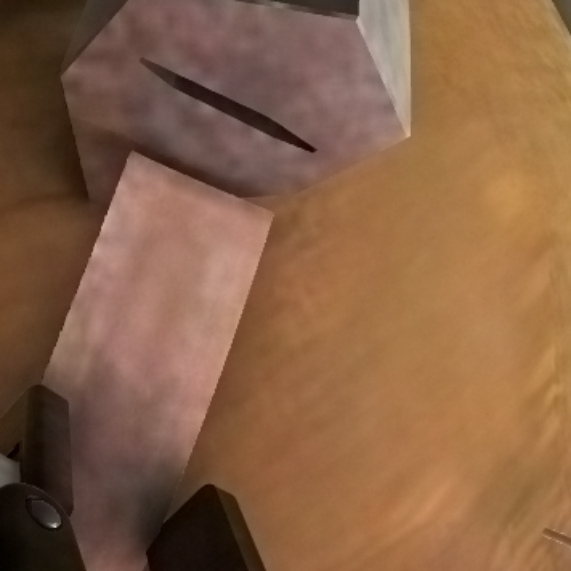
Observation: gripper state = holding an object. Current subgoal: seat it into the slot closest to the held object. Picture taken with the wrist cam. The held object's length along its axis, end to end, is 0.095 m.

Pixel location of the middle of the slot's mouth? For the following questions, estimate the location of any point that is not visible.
(232, 108)
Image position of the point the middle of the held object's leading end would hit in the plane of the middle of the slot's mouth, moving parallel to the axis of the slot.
(207, 172)
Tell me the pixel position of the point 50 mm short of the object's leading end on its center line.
(123, 407)
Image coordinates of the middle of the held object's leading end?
(204, 183)
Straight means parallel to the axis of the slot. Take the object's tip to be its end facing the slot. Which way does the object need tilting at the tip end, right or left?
Left
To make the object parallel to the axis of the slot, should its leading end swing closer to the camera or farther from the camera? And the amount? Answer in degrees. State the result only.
Farther, 14°
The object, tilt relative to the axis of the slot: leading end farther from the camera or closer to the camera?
Closer
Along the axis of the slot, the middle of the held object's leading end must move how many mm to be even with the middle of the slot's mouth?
2.5 mm
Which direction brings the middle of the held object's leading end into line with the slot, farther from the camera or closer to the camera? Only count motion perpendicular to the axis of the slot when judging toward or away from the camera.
Closer
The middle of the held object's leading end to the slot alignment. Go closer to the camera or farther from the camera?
Closer
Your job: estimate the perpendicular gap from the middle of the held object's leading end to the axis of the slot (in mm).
26.2 mm
